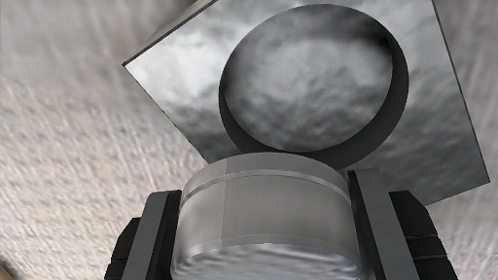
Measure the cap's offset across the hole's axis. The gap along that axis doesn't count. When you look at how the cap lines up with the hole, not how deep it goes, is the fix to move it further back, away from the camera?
No
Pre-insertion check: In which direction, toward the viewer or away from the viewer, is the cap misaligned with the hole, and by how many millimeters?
Away from the viewer, 19.1 mm
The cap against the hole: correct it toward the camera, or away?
toward the camera
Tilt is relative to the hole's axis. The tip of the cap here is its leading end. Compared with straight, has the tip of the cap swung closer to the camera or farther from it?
closer
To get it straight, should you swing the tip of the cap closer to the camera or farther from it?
farther
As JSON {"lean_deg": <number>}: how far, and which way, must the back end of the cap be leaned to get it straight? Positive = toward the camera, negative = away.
{"lean_deg": 16}
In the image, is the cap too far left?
Yes
